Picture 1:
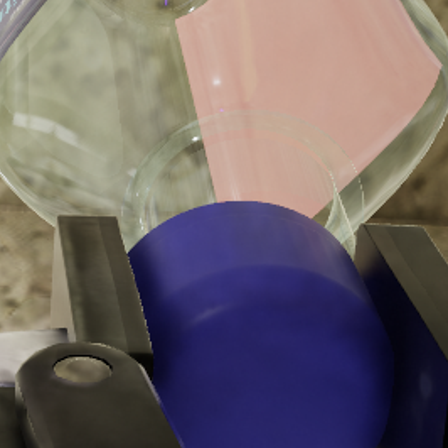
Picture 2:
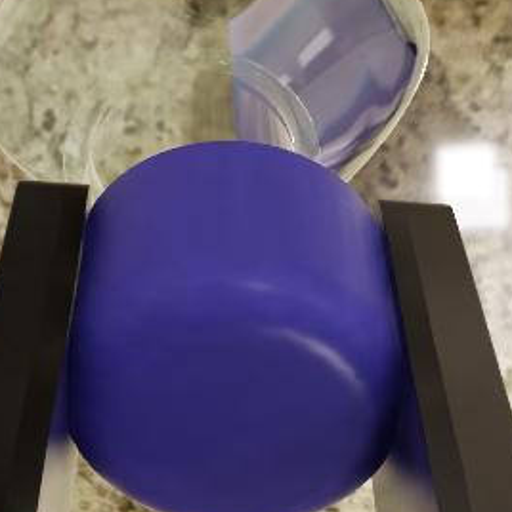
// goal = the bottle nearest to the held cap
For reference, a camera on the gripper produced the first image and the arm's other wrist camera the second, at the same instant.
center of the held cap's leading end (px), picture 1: (231, 318)
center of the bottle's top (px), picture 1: (257, 279)
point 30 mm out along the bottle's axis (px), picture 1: (298, 440)
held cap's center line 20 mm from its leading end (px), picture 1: (261, 411)
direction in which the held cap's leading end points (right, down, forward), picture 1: [0.02, -0.41, 0.91]
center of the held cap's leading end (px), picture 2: (229, 266)
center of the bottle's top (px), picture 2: (190, 231)
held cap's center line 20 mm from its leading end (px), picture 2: (230, 428)
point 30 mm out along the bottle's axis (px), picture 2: (186, 436)
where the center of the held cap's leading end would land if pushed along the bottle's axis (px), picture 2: (227, 227)
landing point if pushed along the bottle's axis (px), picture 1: (223, 283)

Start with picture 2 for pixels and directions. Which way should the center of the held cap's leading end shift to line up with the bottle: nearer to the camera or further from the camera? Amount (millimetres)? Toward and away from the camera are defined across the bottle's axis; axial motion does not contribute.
further, 1 mm

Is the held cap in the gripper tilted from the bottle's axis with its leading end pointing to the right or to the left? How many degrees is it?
right, 1°

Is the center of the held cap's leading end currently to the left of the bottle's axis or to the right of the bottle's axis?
right

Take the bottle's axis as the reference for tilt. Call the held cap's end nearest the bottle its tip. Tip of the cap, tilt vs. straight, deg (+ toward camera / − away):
6°

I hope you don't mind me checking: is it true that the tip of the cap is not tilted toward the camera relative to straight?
No
